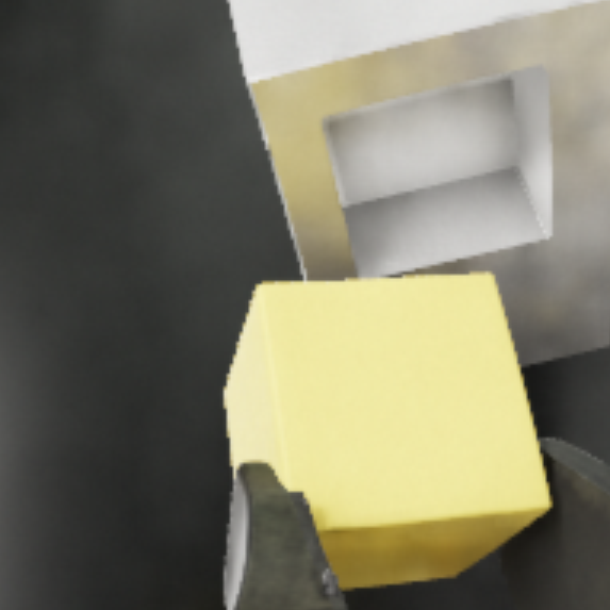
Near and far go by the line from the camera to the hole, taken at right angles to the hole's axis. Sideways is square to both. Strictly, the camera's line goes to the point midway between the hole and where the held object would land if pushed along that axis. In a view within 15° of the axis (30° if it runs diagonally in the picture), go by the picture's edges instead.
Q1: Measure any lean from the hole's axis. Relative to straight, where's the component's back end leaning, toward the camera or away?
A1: It's leaning away from the camera.

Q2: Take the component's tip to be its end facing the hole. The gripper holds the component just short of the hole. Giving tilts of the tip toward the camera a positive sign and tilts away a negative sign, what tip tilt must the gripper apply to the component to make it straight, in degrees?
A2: -15°

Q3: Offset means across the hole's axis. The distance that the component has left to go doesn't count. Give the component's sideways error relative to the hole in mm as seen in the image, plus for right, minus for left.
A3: -22 mm

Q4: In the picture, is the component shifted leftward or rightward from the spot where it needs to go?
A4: It's shifted leftward.

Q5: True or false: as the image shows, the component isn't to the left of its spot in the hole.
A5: False

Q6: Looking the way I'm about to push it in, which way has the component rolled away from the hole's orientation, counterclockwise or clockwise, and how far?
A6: Clockwise, 20°.

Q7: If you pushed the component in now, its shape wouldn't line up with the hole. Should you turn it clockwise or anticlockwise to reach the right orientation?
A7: Turn it anticlockwise.
